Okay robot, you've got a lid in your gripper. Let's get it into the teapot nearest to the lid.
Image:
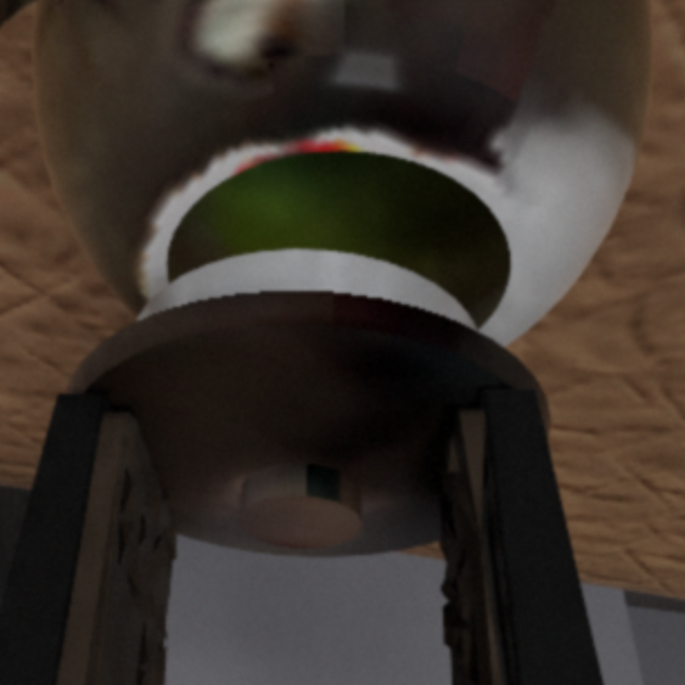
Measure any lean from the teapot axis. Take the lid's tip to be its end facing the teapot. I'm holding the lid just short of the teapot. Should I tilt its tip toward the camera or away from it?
Away from the camera.
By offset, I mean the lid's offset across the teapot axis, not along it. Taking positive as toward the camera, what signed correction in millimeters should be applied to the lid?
-5.1 mm
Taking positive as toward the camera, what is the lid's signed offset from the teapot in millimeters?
+5.1 mm
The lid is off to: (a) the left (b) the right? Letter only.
a
